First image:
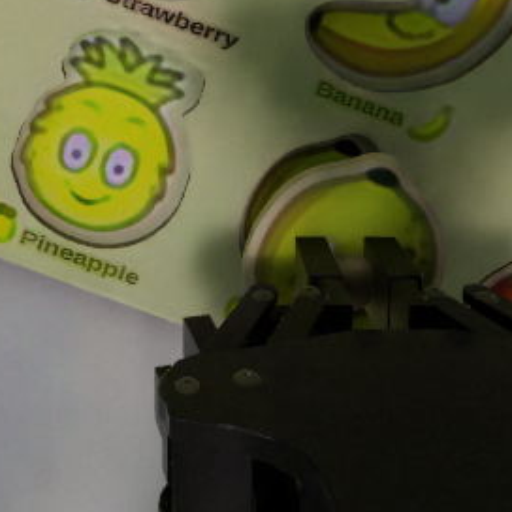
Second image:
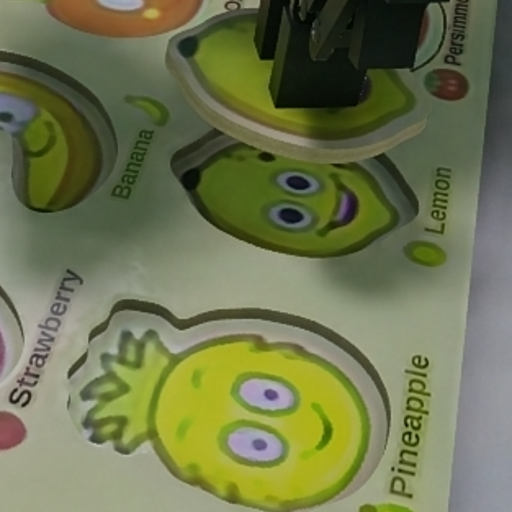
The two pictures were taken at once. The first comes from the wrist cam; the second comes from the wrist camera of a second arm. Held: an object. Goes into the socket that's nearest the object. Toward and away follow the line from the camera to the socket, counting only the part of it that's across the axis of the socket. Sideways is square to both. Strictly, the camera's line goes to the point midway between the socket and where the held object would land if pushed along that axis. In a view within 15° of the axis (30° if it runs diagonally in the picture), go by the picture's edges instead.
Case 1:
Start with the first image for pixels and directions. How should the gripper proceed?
Tilt the object's back end 3° right and 4° toward the camera, pivoting on its leading end. Move the object 6.2 mm away from the camera. Then slide it straight in.
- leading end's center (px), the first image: (341, 258)
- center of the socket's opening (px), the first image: (327, 230)
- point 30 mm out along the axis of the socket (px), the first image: (352, 277)
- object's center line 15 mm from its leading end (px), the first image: (355, 291)
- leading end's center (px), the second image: (294, 87)
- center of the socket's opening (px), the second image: (293, 181)
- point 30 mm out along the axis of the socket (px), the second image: (315, 80)
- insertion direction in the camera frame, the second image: [0.01, 0.69, 0.72]
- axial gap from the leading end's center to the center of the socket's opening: 30.6 mm
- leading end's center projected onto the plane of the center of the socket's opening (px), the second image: (273, 190)
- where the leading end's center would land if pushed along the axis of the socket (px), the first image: (317, 212)

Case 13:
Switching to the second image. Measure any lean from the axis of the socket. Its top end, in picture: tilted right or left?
right

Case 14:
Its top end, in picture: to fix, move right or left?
left
